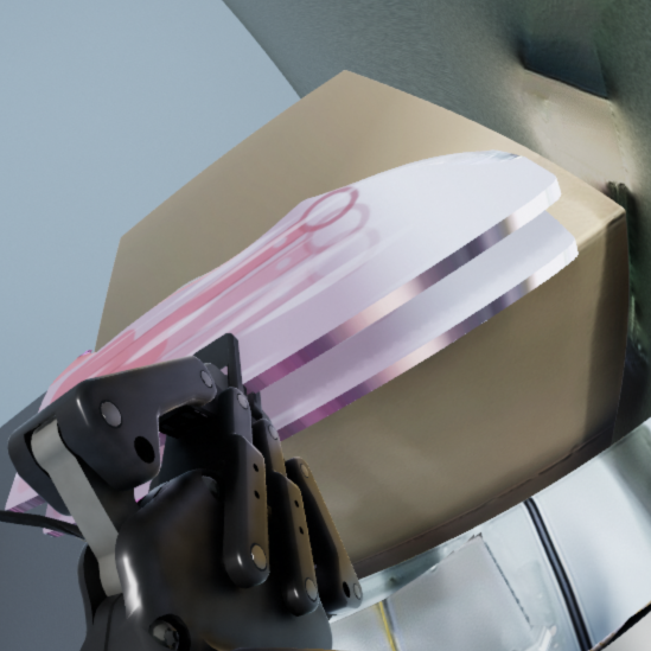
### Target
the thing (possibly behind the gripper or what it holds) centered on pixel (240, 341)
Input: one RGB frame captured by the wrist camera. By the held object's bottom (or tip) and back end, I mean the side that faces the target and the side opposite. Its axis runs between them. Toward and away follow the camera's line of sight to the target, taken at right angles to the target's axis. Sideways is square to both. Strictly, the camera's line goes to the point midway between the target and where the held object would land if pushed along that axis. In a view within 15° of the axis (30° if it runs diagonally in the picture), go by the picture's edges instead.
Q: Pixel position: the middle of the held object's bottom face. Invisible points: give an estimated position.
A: [220, 322]
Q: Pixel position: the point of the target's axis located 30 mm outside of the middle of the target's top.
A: [201, 301]
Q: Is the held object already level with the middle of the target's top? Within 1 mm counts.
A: No
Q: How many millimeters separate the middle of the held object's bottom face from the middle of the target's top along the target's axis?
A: 15.5 mm
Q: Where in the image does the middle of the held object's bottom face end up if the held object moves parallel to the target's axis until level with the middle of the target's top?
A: [239, 342]
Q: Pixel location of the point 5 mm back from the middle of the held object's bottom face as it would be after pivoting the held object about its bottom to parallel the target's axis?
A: [213, 316]
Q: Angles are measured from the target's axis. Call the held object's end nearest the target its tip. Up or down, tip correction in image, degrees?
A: Up 2°
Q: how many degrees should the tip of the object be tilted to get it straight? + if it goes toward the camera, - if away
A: -4°
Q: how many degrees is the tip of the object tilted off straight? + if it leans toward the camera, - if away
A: +4°
